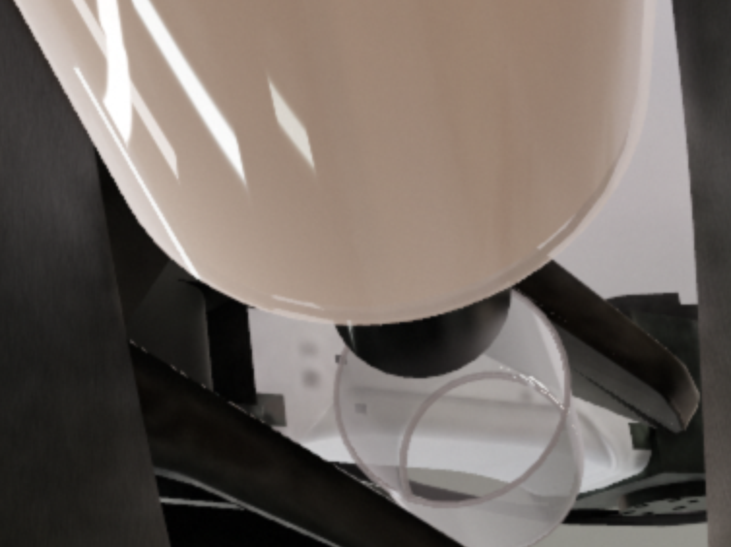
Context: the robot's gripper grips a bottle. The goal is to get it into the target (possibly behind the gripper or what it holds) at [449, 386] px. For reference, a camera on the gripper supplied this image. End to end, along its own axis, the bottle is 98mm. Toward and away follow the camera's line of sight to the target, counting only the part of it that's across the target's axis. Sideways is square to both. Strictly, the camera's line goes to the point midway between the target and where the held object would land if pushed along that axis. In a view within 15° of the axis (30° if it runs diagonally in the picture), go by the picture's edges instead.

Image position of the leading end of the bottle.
(421, 297)
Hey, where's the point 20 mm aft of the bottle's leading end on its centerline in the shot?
(399, 197)
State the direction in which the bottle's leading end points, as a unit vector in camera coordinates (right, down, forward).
[0.13, 0.50, 0.86]
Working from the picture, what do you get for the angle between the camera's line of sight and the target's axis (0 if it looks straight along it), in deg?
20
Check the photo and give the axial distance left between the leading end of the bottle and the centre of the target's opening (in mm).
11.2
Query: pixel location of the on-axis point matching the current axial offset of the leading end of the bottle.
(428, 346)
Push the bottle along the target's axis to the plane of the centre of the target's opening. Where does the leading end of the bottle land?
(442, 340)
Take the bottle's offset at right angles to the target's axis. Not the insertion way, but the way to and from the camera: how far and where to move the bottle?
4.4 mm closer to the camera
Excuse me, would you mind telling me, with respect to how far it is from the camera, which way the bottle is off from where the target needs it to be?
Too far from the camera
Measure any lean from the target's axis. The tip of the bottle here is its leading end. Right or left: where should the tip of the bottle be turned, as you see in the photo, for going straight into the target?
right
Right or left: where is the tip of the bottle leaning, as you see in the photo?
left
